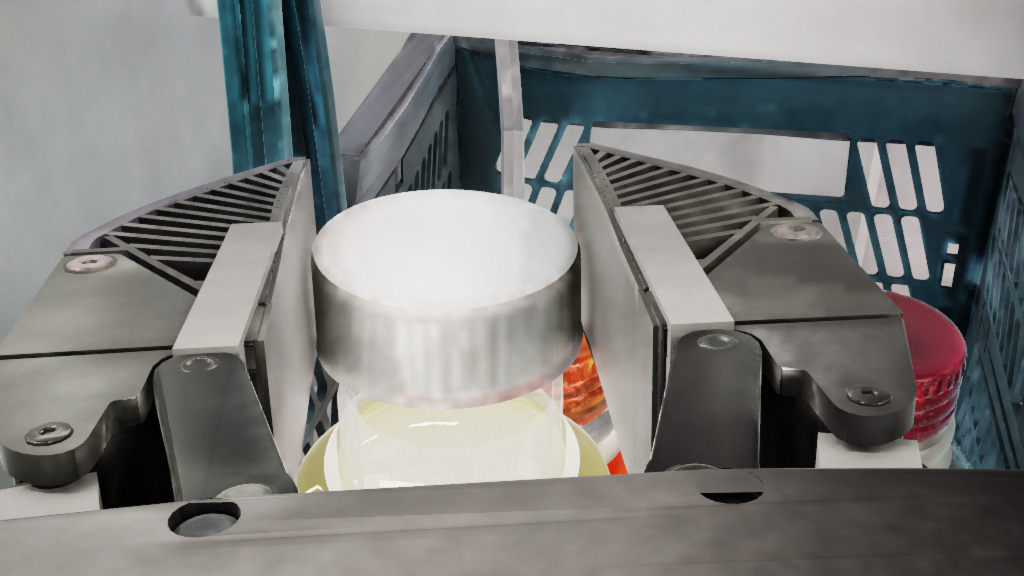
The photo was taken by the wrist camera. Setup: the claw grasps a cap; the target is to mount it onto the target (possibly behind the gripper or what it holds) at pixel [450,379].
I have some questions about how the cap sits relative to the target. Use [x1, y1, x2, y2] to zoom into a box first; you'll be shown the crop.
[230, 136, 670, 576]
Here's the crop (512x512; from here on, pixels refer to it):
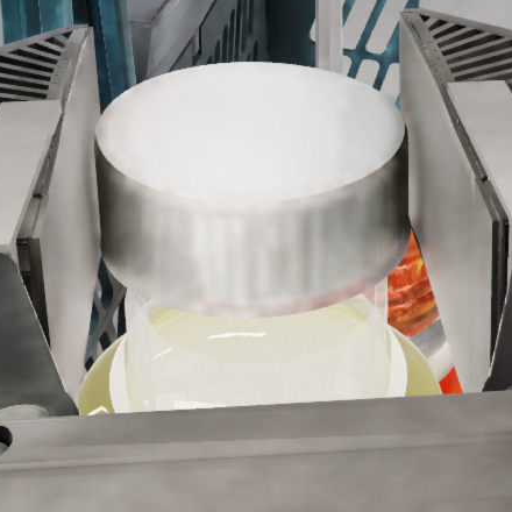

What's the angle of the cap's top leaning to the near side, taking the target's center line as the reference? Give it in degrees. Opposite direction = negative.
-6

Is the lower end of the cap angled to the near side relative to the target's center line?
yes

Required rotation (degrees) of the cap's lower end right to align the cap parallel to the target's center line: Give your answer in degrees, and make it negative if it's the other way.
0

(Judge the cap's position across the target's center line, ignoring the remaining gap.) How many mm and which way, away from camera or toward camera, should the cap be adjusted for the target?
4 mm toward the camera.

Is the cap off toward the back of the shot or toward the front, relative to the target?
Toward the back
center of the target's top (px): (256, 283)
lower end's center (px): (255, 233)
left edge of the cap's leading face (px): (98, 238)
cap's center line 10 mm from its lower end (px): (253, 164)
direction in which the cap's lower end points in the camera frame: [0.00, 0.89, 0.46]
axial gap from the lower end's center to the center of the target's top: 5 mm
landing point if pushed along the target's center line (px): (256, 265)
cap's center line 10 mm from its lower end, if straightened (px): (254, 168)
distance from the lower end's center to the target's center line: 4 mm
